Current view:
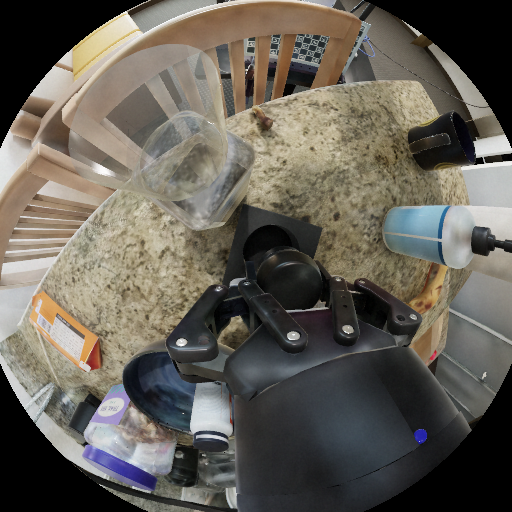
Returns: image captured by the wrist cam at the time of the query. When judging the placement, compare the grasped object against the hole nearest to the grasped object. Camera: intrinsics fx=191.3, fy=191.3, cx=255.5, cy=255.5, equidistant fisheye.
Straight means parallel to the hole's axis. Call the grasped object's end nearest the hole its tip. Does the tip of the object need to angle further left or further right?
Further left
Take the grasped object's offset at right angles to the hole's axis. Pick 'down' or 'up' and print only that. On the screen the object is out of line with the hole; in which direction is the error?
down
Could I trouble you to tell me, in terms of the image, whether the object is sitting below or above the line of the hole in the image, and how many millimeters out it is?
Below, 15.2 mm
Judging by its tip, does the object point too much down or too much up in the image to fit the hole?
up
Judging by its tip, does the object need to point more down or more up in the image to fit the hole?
down
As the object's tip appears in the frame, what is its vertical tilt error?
Tip tilted up
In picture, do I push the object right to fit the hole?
No
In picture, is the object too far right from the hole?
Yes
